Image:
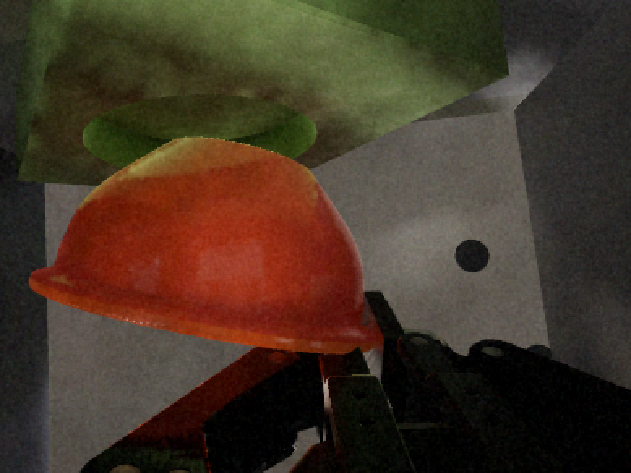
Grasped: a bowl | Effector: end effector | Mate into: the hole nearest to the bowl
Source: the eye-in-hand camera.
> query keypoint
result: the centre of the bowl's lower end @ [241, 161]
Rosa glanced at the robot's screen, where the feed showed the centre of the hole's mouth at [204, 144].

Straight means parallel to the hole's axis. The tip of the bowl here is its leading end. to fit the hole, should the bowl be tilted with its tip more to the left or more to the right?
left
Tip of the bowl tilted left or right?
Right
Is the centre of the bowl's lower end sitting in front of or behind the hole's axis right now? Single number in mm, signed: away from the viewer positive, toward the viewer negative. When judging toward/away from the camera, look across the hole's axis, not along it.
-7.8
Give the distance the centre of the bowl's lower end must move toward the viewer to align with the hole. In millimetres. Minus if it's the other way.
-7.8
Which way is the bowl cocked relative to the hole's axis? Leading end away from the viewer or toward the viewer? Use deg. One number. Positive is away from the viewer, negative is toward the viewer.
-5
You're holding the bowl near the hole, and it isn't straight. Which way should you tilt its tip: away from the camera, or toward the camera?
away
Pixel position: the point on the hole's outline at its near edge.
[195, 94]
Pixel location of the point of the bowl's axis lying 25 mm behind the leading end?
[226, 233]
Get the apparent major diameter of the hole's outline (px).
233
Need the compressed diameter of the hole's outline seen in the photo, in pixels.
82
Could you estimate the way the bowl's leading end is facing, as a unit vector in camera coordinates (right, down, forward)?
[0.19, -0.98, 0.07]
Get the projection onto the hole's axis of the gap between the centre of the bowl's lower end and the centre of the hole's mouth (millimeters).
9.2
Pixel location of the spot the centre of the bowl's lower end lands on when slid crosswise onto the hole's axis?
[206, 169]
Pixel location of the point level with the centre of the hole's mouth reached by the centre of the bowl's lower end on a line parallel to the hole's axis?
[239, 135]
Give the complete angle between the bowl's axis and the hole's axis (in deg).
16
